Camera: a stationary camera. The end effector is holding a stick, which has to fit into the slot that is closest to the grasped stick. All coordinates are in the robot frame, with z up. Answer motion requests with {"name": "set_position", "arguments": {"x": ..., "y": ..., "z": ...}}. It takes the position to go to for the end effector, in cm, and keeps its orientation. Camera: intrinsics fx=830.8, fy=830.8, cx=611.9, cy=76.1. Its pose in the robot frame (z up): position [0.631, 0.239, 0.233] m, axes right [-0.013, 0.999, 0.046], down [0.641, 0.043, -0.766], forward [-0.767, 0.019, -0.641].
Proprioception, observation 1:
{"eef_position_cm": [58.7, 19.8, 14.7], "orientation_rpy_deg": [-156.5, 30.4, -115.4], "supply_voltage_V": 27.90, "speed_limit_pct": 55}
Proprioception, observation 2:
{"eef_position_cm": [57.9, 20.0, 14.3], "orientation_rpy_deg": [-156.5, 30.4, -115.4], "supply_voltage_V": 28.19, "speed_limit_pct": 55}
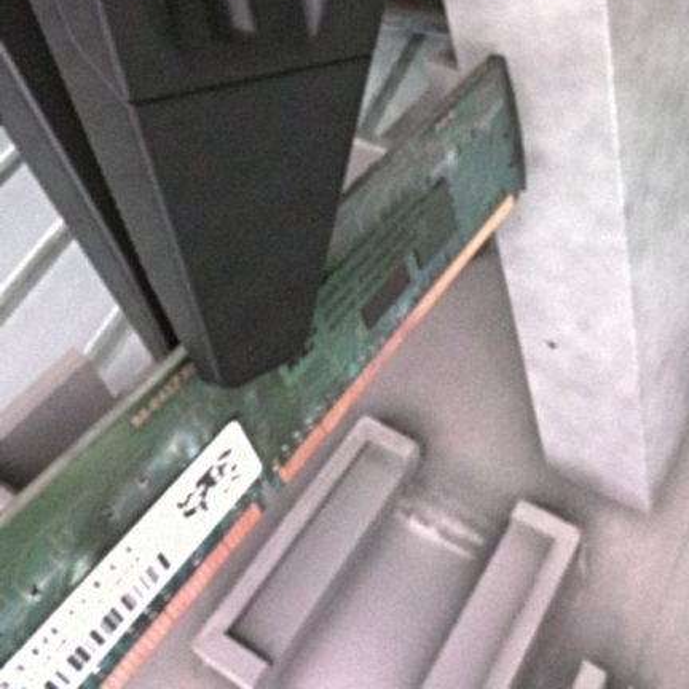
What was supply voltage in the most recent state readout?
28.19 V
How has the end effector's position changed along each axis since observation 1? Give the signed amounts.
[-0.8, 0.2, -0.4]
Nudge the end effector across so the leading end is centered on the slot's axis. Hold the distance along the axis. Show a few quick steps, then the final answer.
Now at [57.9, 20.0, 14.3]
Move by [0.0, -0.1, -0.2]
x: 57.9 + 0.0 = 57.9
y: 20.0 - 0.1 = 19.9
z: 14.3 - 0.2 = 14.1
Answer: {"name": "set_position", "arguments": {"x": 57.9, "y": 19.9, "z": 14.1}}
